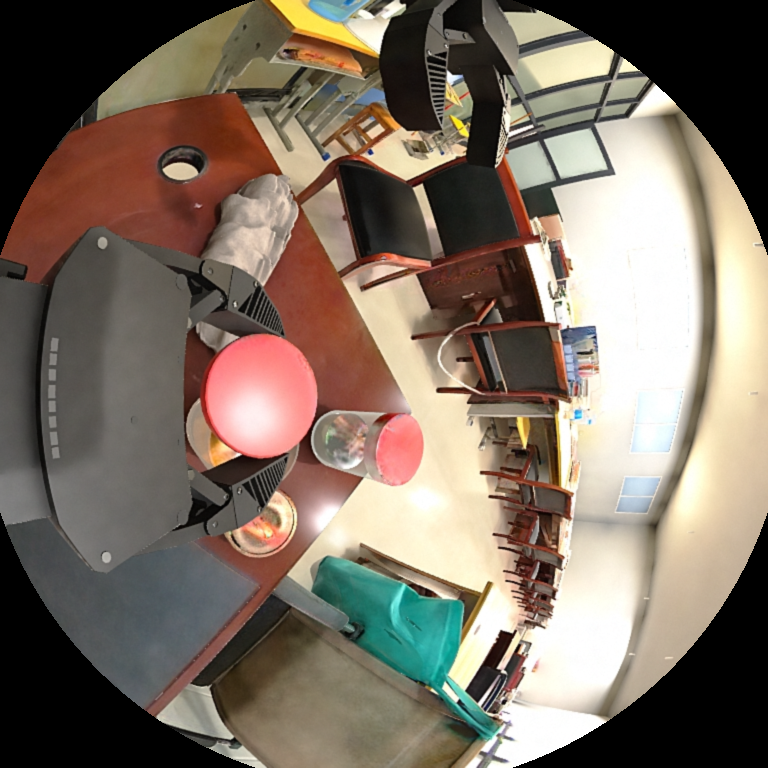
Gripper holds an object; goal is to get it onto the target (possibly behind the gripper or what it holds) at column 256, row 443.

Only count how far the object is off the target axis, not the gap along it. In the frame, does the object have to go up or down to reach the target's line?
It has to go down in the frame.
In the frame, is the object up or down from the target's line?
It's up from the line in the frame.
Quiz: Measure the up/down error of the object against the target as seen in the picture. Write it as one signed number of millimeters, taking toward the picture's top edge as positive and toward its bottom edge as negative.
+29 mm
